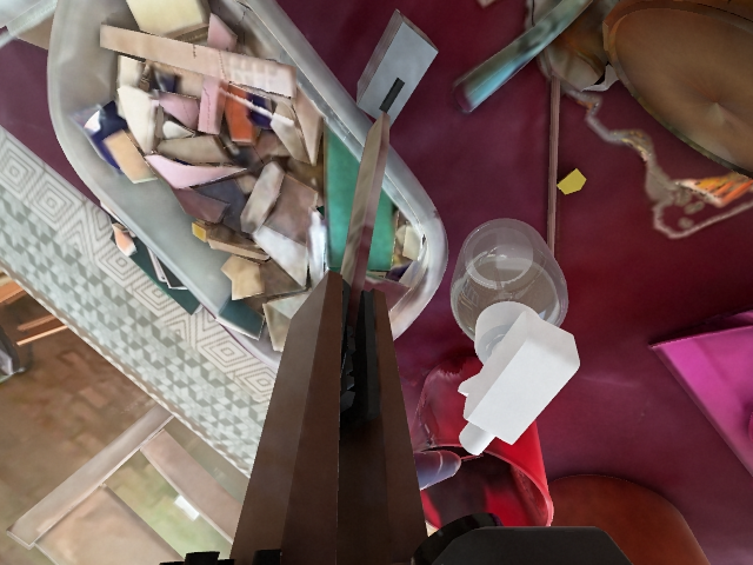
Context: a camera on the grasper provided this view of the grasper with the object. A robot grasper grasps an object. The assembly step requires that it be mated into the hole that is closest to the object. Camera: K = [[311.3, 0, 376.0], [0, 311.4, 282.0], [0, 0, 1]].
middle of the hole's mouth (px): (391, 96)
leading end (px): (378, 123)
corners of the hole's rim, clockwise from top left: (397, 77), (405, 83), (386, 113), (378, 108)
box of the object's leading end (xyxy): [367, 110, 390, 136]
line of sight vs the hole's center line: 16°
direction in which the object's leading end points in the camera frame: [0.11, -0.84, 0.53]
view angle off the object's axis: 32°
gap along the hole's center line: 12.8 mm
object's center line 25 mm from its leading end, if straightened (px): (380, 147)
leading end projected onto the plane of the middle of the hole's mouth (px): (377, 113)
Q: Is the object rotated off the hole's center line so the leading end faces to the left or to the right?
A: right
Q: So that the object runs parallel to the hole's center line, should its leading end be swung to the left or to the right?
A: left
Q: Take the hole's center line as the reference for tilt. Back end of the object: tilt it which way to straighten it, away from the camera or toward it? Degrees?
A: Toward the camera, 10°
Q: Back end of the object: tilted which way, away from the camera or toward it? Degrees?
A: Away from the camera, 10°
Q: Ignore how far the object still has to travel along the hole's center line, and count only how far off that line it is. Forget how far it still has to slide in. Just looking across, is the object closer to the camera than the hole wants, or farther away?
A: farther away
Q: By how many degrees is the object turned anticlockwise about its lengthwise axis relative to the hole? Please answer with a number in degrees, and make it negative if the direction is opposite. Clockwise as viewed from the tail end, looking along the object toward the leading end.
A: -3
